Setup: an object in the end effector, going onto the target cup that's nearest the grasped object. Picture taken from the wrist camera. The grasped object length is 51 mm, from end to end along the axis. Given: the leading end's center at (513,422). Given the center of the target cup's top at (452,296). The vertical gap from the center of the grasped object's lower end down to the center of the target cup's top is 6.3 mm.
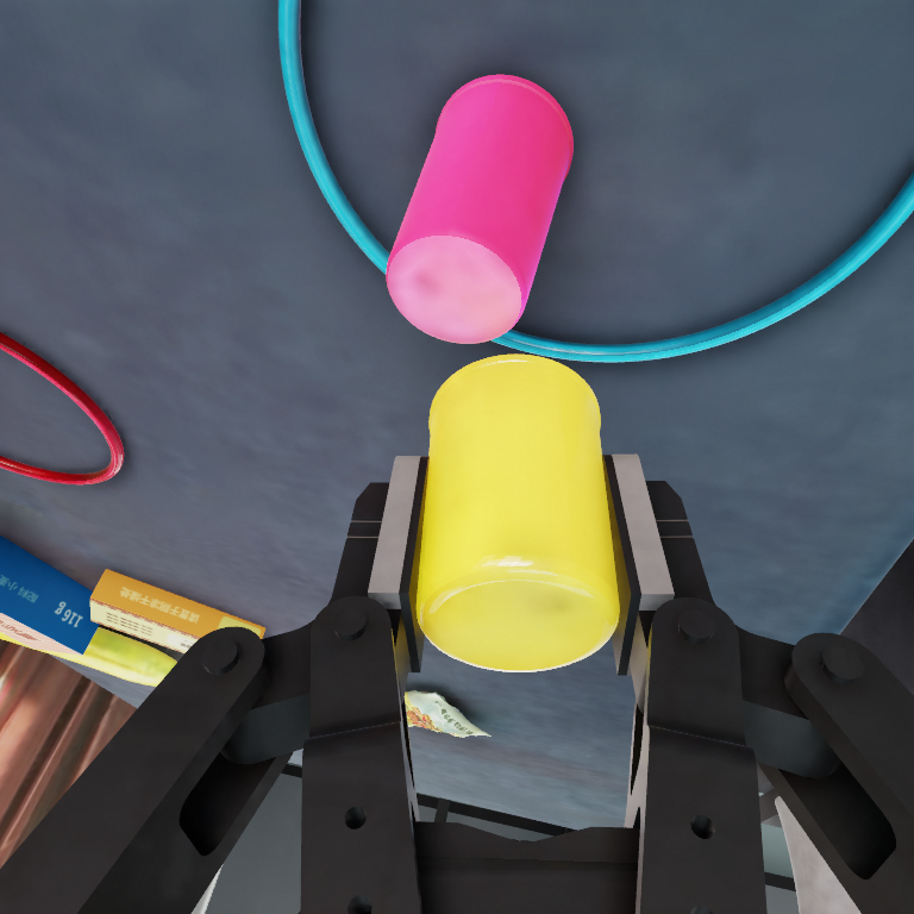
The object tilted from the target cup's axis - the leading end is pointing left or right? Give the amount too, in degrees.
left, 8 deg

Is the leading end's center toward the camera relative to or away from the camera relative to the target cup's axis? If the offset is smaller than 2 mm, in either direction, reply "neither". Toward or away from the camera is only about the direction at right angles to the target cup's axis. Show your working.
Leading end at (513,422), target cup at (452,296)
Gap along the axis ≈ 6.3 mm
Pushed straight on, it lands at (518,400)
Its miss has a component of 82.5 px away from the camera
Scale that way ≈ 3.3 px/mm
Offset = 82.5 / 3.3 = 25.0 mm
=> away

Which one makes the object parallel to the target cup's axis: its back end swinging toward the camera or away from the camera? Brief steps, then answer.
If it were straight, the object would be seen about 52° from end-on
It's seen about 42° from end-on
Its back end leans 52 - 42 = 10° toward the camera, so its leading end points away from the camera
=> away
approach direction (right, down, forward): [0.22, -0.80, 0.56]
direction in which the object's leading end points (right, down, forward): [0.05, -0.71, 0.70]
